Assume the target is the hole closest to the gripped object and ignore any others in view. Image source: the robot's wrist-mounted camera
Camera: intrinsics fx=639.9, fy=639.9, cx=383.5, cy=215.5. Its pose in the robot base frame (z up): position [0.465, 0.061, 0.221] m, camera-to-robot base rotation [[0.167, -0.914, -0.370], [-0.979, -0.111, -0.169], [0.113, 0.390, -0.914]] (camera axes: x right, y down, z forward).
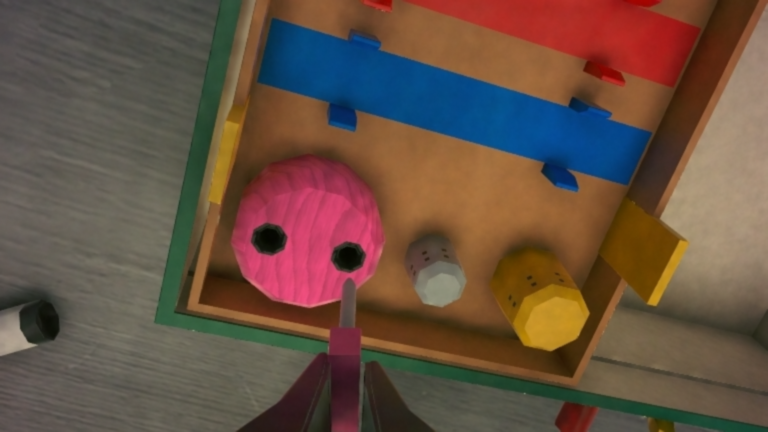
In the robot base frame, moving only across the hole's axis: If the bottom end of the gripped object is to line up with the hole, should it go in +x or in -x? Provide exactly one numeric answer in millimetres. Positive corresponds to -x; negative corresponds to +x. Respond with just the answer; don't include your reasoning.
-2.3
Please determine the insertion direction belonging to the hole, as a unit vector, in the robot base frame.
[0.00, 0.00, -1.00]
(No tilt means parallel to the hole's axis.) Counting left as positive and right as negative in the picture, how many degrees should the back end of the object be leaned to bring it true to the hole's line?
-6°
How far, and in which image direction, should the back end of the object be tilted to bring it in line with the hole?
6° to the right
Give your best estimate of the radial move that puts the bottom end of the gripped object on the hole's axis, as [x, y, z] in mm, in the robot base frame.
[2.3, 0.1, 0.0]
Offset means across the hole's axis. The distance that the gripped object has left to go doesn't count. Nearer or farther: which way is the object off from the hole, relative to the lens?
Farther
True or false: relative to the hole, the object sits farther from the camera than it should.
True
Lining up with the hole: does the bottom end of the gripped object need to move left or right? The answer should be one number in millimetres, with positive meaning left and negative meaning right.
-0.6
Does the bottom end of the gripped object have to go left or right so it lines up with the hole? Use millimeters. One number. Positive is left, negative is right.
-0.6
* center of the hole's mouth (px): (348, 257)
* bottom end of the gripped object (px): (349, 279)
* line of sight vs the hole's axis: 27°
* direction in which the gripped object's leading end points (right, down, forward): [-0.02, -0.44, 0.90]
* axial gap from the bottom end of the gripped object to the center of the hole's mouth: 9.5 mm
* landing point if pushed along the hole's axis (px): (347, 264)
